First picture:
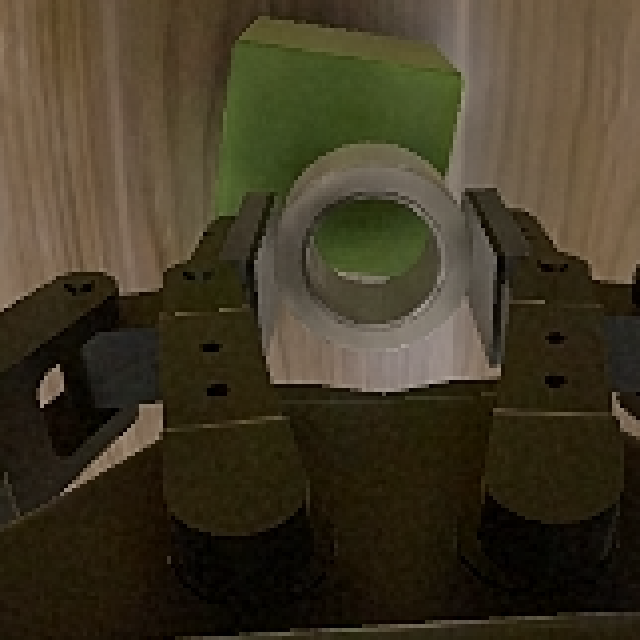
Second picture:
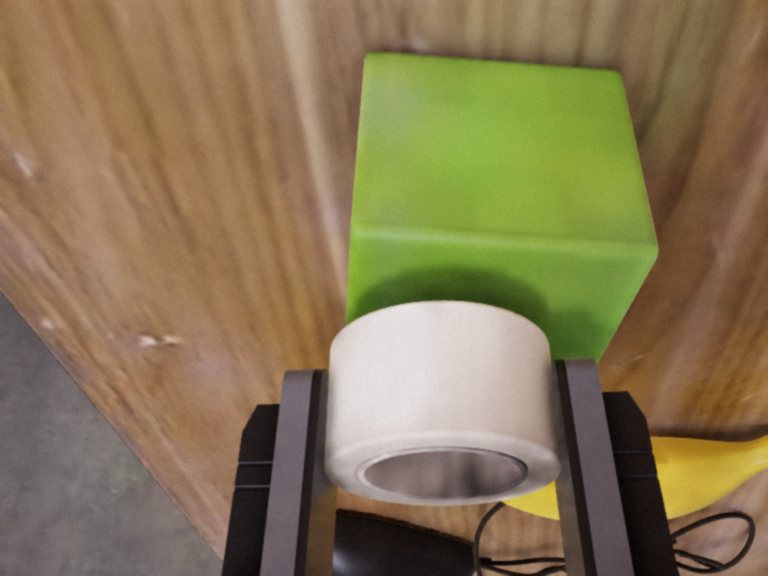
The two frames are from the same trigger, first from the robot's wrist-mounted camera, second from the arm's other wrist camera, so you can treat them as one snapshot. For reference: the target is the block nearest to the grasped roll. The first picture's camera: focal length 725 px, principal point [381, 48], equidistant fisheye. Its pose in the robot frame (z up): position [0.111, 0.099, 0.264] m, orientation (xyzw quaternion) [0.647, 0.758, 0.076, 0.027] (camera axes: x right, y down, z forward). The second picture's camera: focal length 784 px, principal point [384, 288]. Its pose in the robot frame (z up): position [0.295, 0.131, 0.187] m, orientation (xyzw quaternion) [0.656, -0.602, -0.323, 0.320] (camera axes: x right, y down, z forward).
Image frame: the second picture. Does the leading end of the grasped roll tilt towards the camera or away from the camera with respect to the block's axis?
towards
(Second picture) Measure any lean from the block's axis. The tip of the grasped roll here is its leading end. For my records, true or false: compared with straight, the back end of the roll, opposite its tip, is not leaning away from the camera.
False
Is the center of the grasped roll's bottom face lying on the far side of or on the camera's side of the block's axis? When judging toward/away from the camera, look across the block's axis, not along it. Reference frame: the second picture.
camera's side
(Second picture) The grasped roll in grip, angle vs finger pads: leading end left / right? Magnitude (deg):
0°
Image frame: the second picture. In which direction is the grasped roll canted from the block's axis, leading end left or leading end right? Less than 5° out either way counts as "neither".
neither
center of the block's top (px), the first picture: [333, 169]
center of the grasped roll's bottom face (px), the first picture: [370, 228]
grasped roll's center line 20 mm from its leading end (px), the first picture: [373, 257]
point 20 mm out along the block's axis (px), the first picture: [332, 199]
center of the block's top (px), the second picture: [481, 327]
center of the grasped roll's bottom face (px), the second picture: [438, 352]
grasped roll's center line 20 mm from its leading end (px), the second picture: [441, 458]
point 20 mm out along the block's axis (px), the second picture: [485, 417]
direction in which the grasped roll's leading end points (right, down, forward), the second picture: [0.01, -0.86, 0.50]
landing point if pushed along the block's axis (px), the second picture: [438, 299]
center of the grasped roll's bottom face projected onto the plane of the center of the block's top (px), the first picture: [368, 209]
